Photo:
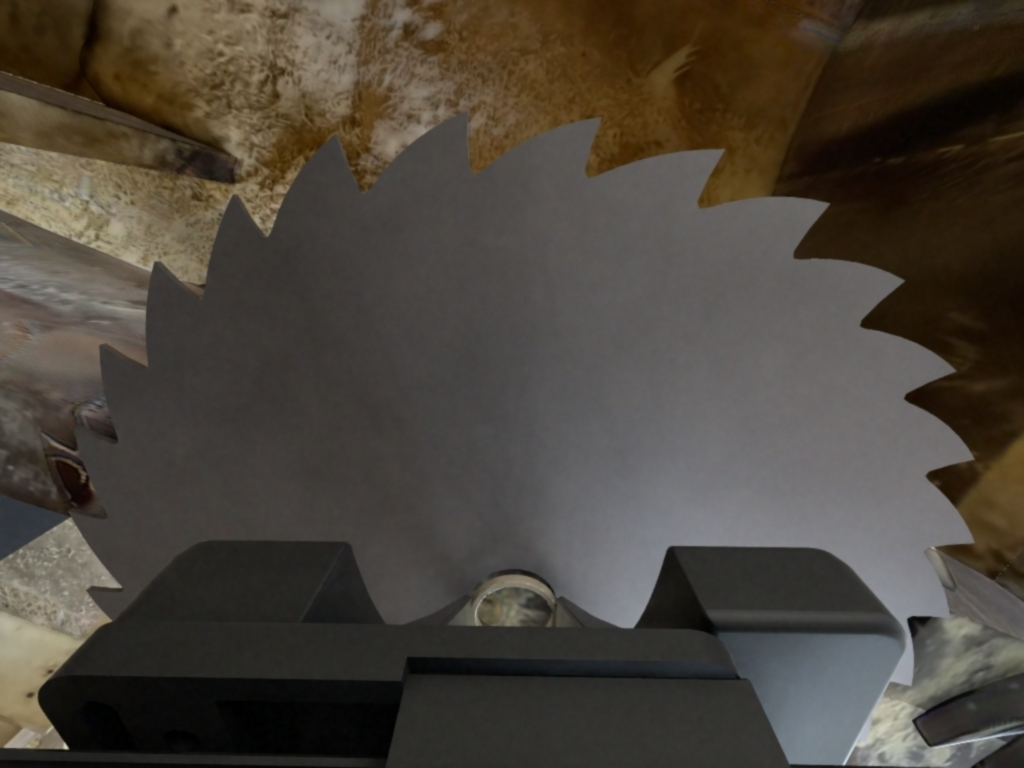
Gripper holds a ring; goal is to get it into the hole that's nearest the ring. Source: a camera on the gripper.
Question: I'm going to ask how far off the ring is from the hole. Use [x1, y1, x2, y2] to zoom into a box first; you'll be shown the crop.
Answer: [440, 510, 600, 670]
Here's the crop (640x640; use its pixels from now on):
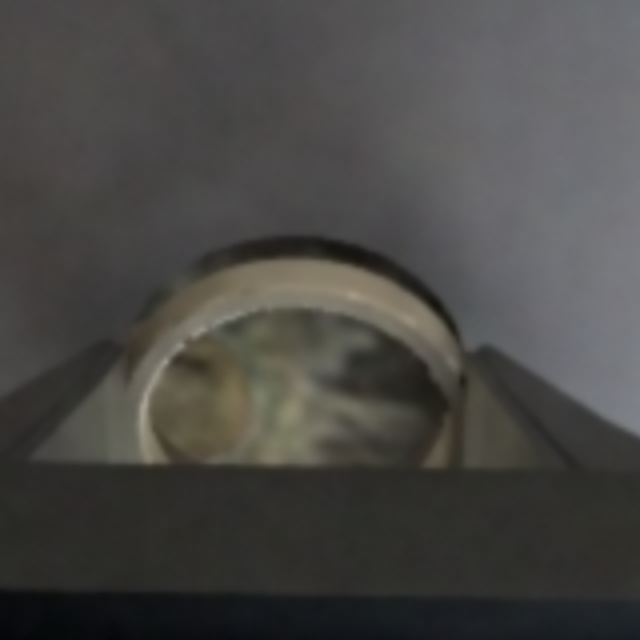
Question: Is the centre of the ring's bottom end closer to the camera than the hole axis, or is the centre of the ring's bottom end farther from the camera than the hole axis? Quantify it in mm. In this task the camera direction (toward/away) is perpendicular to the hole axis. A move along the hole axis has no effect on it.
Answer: 2.0 mm closer
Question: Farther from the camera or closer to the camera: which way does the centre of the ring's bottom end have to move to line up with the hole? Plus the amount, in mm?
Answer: 2.0 mm farther
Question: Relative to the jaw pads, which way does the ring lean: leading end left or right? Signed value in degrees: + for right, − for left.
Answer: 0.0
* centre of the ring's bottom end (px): (296, 401)
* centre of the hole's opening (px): (295, 376)
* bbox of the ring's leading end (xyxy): [120, 257, 472, 537]
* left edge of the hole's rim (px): (122, 373)
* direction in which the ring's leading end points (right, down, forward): [0.02, -0.31, 0.95]
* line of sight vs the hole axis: 44.9°
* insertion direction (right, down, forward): [0.01, -0.31, 0.95]
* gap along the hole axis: 4.8 mm
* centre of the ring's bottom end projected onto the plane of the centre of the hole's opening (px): (296, 358)
